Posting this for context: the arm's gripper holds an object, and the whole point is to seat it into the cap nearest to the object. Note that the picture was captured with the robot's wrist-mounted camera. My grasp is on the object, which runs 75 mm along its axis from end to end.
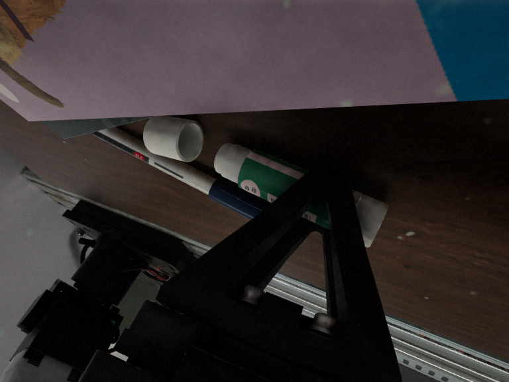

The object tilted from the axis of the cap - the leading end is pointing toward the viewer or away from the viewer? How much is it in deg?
toward, 8.8°
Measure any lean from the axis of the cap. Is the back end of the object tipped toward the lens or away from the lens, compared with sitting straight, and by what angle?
Away from the lens, 8.8°
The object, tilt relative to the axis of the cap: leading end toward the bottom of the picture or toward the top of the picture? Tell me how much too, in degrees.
up, 10.0°
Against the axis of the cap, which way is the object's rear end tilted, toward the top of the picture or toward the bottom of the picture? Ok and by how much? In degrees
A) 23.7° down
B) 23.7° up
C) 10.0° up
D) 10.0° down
D
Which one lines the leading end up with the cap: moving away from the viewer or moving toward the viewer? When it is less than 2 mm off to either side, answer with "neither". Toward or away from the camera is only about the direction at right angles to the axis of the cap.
toward
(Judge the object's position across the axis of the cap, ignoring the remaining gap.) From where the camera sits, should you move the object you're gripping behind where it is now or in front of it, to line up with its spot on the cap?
In front
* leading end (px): [222, 157]
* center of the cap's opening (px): [190, 141]
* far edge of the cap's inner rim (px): [202, 144]
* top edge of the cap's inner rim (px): [194, 123]
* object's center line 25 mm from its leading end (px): [268, 177]
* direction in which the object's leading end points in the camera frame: [-0.86, -0.40, 0.31]
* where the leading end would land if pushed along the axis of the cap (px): [200, 152]
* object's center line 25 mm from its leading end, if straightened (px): [268, 167]
